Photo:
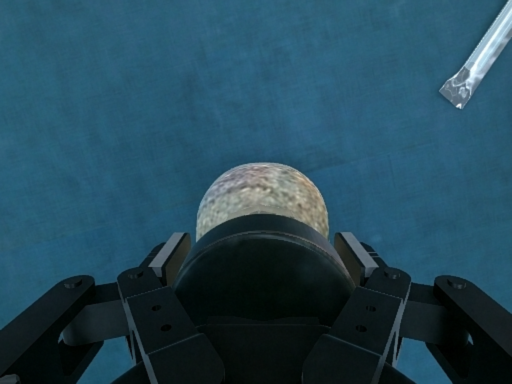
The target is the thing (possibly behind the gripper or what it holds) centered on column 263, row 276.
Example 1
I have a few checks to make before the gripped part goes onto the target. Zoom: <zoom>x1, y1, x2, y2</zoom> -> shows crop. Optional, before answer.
<zoom>160, 130, 400, 370</zoom>
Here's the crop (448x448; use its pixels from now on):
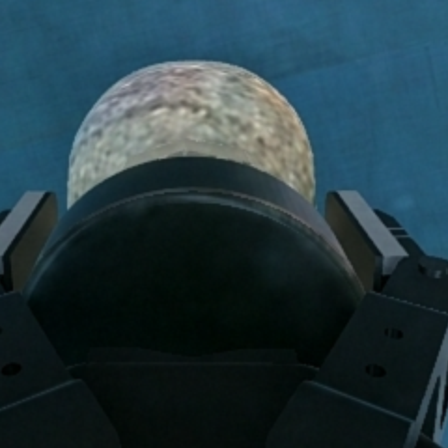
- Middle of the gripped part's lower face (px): (191, 301)
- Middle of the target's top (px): (193, 273)
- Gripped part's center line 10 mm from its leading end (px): (192, 330)
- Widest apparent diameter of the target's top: 248 px
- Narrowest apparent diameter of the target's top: 236 px
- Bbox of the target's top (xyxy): [69, 152, 316, 388]
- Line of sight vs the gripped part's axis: 32°
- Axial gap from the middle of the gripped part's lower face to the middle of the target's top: 14.3 mm
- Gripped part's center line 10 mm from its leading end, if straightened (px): (192, 324)
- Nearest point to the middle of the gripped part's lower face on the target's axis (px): (193, 300)
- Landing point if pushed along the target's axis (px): (191, 275)
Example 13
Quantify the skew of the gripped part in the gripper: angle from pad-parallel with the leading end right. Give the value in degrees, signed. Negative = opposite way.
0
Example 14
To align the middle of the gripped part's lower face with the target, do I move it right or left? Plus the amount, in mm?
0.5 mm right
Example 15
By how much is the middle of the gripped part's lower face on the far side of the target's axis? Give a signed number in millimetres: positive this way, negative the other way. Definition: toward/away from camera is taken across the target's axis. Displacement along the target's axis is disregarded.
0.3
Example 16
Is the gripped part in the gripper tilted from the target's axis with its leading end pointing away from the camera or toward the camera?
Toward
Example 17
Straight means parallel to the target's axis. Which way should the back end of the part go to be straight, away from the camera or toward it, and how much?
Toward the camera, 7 degrees.
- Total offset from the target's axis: 0.6 mm
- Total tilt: 7°
